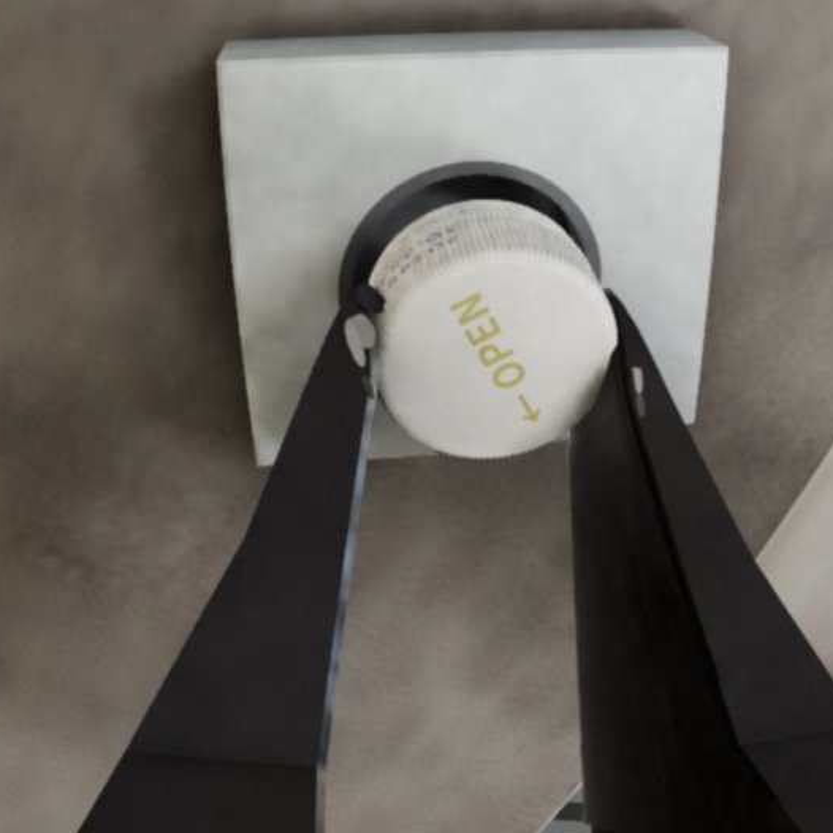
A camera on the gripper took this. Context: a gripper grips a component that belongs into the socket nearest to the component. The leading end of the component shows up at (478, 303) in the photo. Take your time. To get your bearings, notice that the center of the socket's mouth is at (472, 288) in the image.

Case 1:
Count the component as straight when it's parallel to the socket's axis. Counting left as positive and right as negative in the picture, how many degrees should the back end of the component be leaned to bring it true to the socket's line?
-2°
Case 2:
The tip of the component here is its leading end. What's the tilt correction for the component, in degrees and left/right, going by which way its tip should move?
2° left
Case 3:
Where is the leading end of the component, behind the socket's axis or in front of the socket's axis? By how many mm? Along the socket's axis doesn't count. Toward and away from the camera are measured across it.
in front, 3.6 mm
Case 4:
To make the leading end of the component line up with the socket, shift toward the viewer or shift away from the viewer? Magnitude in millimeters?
away, 3.6 mm
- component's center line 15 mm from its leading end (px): (498, 363)
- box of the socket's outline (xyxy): [352, 174, 588, 391]
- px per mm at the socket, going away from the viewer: 6.2
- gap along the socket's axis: 11.6 mm
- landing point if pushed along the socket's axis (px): (464, 268)
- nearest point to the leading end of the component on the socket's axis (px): (487, 325)
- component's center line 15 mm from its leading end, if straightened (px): (500, 358)
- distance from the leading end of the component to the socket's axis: 3.6 mm
